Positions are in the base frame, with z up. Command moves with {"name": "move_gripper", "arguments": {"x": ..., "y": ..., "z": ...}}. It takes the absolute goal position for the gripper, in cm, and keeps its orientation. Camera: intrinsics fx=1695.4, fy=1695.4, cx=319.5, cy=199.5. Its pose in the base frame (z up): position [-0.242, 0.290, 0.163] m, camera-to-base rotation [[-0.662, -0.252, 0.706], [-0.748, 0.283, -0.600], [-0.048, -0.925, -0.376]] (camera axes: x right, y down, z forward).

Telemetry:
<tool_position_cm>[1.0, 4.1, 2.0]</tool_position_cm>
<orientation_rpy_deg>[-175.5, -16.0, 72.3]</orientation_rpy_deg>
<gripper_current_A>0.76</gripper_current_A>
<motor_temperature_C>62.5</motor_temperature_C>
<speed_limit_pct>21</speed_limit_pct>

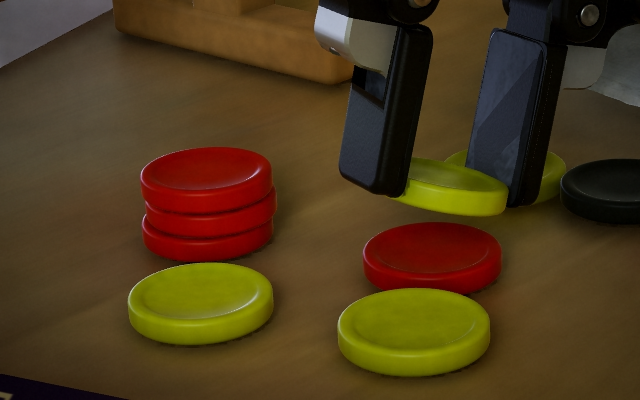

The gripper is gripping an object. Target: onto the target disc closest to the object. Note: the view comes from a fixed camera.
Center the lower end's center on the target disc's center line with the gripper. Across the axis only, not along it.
{"name": "move_gripper", "arguments": {"x": 1.1, "y": 4.2, "z": 2.0}}
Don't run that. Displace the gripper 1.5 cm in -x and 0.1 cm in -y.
{"name": "move_gripper", "arguments": {"x": -0.5, "y": 4.0, "z": 2.0}}
